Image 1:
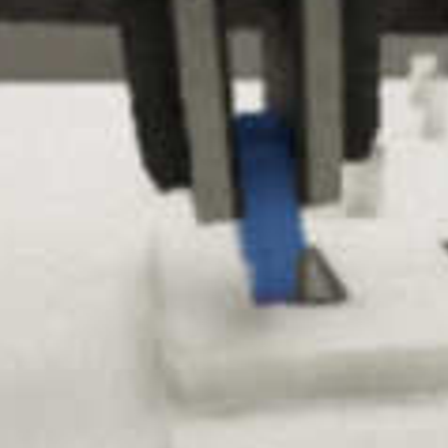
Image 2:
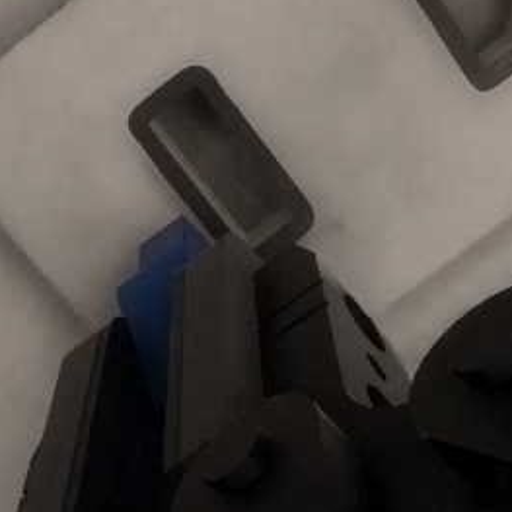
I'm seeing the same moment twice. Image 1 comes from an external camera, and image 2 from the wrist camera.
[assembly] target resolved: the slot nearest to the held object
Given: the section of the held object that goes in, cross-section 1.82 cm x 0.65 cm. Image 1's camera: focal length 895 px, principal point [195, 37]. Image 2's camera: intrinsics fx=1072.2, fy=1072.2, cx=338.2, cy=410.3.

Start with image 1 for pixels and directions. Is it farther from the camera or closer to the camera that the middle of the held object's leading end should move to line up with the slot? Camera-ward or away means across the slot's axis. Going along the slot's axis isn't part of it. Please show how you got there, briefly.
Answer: Leading end at [262, 267], slot at [301, 272]
Gap along the axis ≈ 5.2 mm
Pushed straight in, it lands at [261, 297]
Its miss has a component of 27.2 px closer to the camera
Scale that way ≈ 2.61 px/mm
Offset = 27.2 / 2.61 = 10.4 mm
Answer: farther
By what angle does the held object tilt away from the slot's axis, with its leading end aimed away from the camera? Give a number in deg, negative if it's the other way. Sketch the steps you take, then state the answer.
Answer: If it were straight, the held object would be seen about 65° from end-on
It's seen about 51° from end-on
Its rear end leans 65 - 51 = 14° closer to the camera, so its leading end points farther from the camera
Answer: 14
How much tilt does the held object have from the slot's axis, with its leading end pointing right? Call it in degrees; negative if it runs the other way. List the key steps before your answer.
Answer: Leading end at [262, 267]
20 mm back along its center line: [256, 164]
If it were straight, that would be at [266, 150]
The difference has a component of 8.4 px left
At about 6.37 px/mm, that's 8.4 / 6.37 = 1.3 mm
Its rear end leans asin(1.3 / 20) = 4° that way, so its leading end points right
Answer: 4
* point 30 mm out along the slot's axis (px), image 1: [308, 106]
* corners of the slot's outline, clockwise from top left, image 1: [269, 250], [308, 249], [336, 297], [292, 299]
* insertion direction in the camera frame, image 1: [-0.02, 0.98, 0.18]
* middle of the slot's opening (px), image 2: [223, 171]
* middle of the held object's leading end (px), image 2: [211, 283]
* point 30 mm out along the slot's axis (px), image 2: [224, 223]
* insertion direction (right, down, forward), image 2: [-0.10, -0.37, 0.92]
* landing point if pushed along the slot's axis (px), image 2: [211, 272]
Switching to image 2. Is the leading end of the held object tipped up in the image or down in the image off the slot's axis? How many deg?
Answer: 15 degrees up
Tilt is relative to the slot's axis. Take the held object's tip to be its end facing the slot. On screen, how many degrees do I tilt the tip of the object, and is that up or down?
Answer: 15°, down
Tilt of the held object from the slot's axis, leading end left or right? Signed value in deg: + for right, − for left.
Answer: -2
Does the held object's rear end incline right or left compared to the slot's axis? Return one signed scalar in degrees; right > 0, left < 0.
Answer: 2
